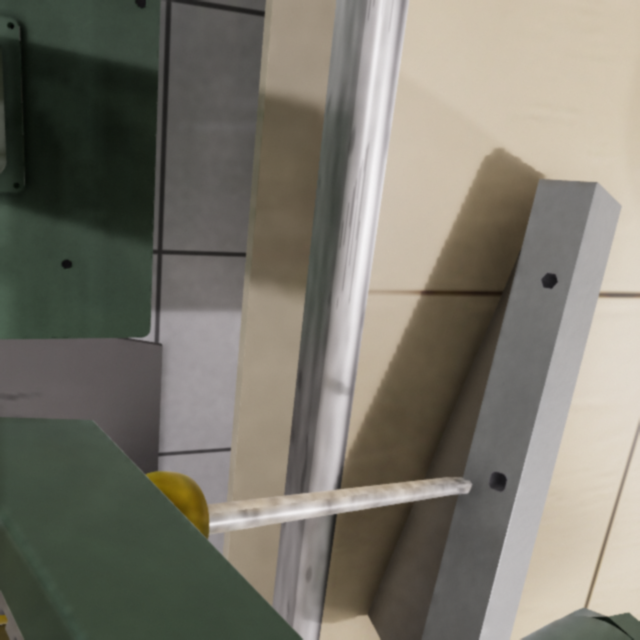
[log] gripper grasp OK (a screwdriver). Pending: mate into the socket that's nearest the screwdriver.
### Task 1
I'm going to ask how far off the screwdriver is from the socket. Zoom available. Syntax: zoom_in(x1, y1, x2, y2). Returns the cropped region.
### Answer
zoom_in(420, 440, 520, 540)
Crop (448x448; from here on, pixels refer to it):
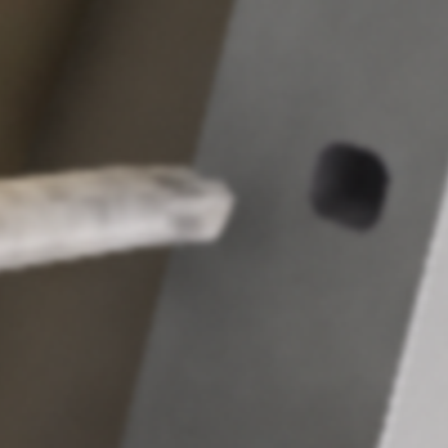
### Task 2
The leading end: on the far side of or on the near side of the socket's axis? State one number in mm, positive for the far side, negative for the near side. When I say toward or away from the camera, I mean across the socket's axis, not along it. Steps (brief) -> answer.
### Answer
Leading end at (226, 201), socket at (348, 186)
Gap along the axis ≈ 11.8 mm
Pushed straight in, it lands at (295, 194)
Its miss has a component of 54.2 px to the far side
Scale that way ≈ 11.94 px/mm
Offset = 54.2 / 11.94 = 4.5 mm
Answer: 4.5
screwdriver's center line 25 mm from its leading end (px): (64, 222)
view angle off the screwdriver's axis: 26°
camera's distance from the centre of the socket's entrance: 24.1 cm
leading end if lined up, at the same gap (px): (281, 193)
